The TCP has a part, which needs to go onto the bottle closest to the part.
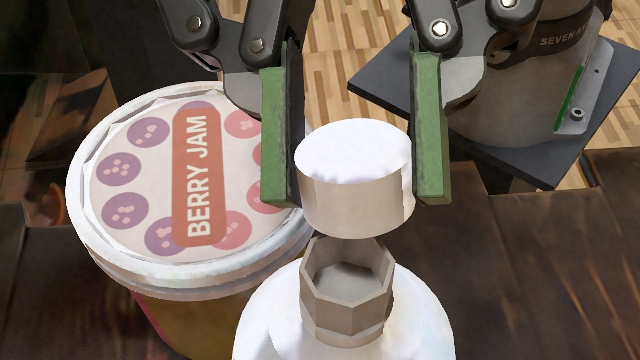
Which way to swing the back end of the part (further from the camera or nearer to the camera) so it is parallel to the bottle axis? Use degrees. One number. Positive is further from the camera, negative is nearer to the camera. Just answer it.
-16

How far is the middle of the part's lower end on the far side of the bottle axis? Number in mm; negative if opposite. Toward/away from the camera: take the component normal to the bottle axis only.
17.1

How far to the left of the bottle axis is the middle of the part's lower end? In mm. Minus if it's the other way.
-2.4

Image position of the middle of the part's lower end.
(358, 203)

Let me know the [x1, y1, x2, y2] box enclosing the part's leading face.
[302, 172, 415, 239]

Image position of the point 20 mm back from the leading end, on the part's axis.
(352, 145)

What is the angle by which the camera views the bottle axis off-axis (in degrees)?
33°

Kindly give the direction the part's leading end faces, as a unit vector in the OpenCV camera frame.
[0.12, 0.82, 0.55]

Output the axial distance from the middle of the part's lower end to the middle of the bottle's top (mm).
6.5 mm

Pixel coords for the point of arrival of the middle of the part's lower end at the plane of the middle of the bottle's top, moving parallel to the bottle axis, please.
(358, 216)
